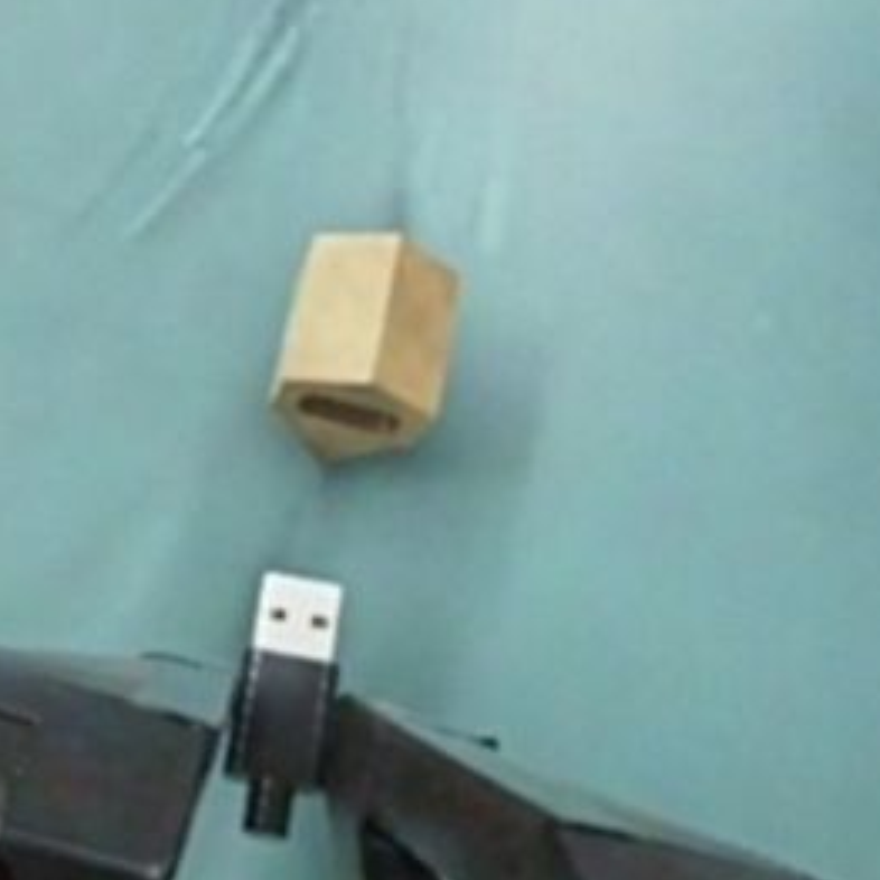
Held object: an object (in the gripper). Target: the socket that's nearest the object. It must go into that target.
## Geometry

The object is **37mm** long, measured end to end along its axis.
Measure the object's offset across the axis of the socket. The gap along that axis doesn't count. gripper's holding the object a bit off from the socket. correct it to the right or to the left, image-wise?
to the right
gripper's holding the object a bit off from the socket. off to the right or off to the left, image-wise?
to the left
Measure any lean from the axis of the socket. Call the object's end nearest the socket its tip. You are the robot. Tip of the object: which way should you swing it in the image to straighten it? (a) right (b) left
a
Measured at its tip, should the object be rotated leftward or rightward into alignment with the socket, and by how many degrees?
Rightward, 3°
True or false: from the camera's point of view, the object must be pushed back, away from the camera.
True
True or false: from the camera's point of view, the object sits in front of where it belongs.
True
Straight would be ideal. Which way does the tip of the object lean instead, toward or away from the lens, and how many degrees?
Away from the lens, 9°
